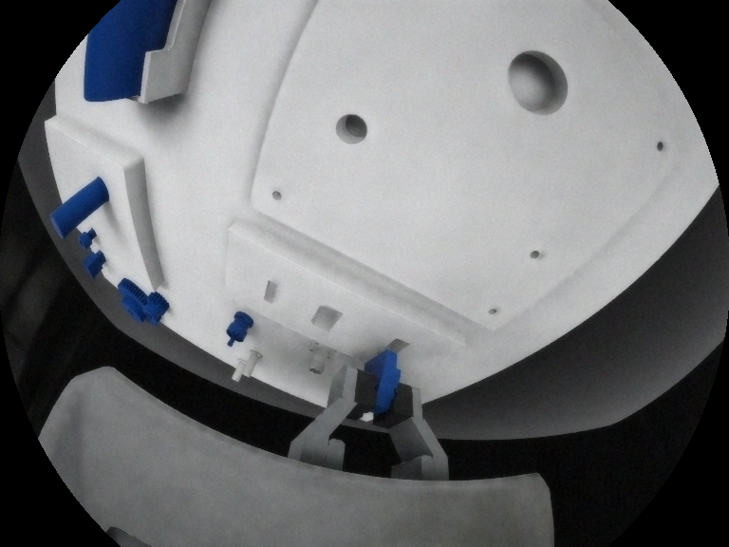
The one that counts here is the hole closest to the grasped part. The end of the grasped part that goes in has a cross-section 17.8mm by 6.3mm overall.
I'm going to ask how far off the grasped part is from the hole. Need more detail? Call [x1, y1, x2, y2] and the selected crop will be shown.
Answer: [340, 300, 480, 440]
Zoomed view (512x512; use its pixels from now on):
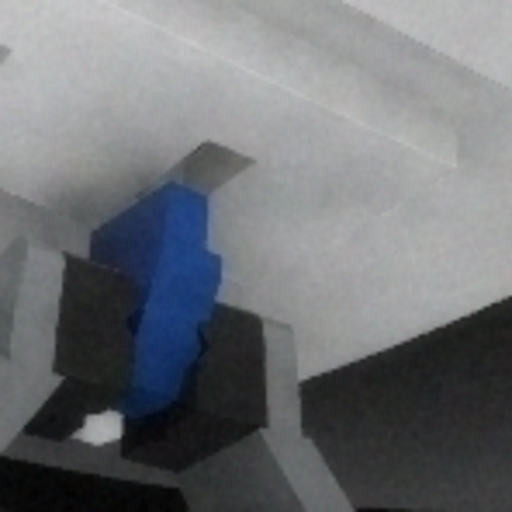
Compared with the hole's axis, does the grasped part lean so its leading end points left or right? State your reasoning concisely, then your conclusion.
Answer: Leading end at [148, 216]
20 mm back along its center line: [134, 354]
If it were straight, that would be at [120, 356]
The difference has a component of 13.9 px right
At about 8.31 px/mm, that's 13.9 / 8.31 = 1.7 mm
Its rear end leans asin(1.7 / 20) = 5° that way, so its leading end points left
Final answer: Left
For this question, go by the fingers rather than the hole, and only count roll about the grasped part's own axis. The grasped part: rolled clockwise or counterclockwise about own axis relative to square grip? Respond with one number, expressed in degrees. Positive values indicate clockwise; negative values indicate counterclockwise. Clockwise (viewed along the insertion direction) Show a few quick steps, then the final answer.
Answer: Across its leading end, its midline runs from [129, 207] to [167, 224]
Square in the fingers, that would run from [127, 208] to [168, 223]
So it's rolled about 7° clockwise
Final answer: 7
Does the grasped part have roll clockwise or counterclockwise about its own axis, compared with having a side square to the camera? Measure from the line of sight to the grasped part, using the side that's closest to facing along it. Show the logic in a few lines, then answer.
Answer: Across its leading end, its midline runs from [129, 207] to [167, 224]
Square to the camera, that would run from [124, 214] to [172, 218]
So it's rolled about 34° clockwise
Final answer: Clockwise
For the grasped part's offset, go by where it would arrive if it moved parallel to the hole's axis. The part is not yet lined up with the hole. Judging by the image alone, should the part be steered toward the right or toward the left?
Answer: Toward the right
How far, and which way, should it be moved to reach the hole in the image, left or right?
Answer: 5.0 mm right
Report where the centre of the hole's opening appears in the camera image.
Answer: [191, 181]
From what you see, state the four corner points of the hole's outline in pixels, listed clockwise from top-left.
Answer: [132, 198], [207, 140], [257, 161], [178, 216]
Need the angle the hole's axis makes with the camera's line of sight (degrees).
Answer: 60
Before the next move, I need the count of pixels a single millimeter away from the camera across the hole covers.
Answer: 3.6
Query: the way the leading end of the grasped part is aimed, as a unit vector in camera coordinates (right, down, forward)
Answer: [0.12, -0.63, 0.77]
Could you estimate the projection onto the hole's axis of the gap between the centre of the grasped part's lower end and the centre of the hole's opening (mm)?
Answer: 7.5
